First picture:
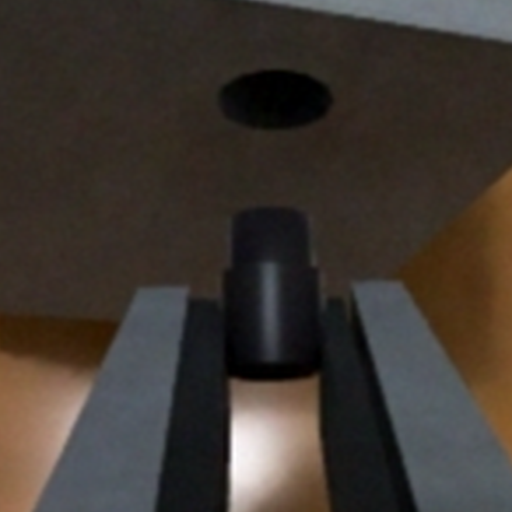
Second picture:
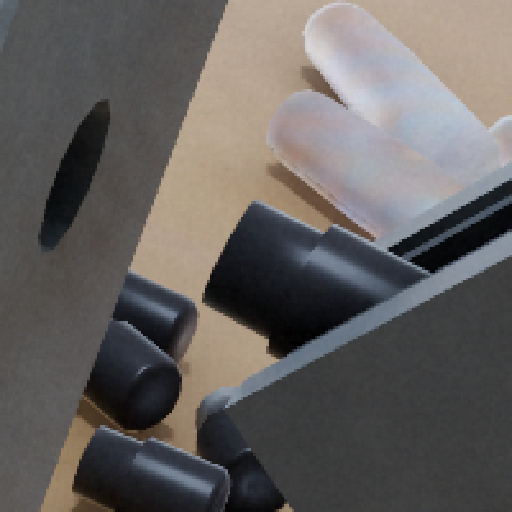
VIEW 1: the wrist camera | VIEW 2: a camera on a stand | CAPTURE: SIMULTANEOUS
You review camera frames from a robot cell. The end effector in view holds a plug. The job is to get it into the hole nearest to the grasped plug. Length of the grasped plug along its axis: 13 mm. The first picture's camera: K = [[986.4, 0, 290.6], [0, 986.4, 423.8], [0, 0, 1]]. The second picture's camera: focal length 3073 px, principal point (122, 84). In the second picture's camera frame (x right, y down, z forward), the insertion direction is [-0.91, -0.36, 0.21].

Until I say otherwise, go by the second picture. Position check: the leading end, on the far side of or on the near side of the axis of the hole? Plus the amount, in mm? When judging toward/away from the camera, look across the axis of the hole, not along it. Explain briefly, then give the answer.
The second picture: leading end at (229, 251), hole at (75, 176)
The first picture: leading end at (270, 219), hole at (274, 101)
Let g be the gap along the axis, d the offset away from the second picture's camera, and s the offset downward in the second picture
s ≈ 0.7 mm
In the second picture it looks 9.6 mm out along the axis: 0.98 g + 0.22 d = 9.6
In the first picture it looks -0.5 mm across the axis (right is positive): 0.9 d - 0.43 s = -0.5
Solving: g = 9.8 mm, d = -0.2 mm
=> Near side, 0.2 mm
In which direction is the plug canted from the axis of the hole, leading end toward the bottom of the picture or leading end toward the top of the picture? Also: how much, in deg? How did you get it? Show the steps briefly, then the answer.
Leading end at (229, 251)
10 mm back along its center line: (388, 333)
If it were straight, that would be at (395, 318)
The difference has a component of 17.1 px toward the bottom of the picture
At about 18.03 px/mm, that's 17.1 / 18.03 = 0.9 mm
Its tail end leans asin(0.9 / 10) = 5° that way, so its leading end points toward the top of the picture
=> Up, 5 deg
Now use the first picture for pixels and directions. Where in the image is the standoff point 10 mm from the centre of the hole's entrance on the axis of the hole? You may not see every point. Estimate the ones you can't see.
(276, 218)
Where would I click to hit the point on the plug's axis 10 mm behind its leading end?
(272, 344)
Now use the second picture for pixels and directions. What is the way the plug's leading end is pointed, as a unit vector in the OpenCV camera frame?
[-0.88, -0.45, 0.16]
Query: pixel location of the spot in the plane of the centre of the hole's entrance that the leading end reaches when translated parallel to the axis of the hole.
(69, 186)
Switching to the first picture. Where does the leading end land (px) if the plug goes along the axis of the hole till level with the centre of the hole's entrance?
(268, 104)
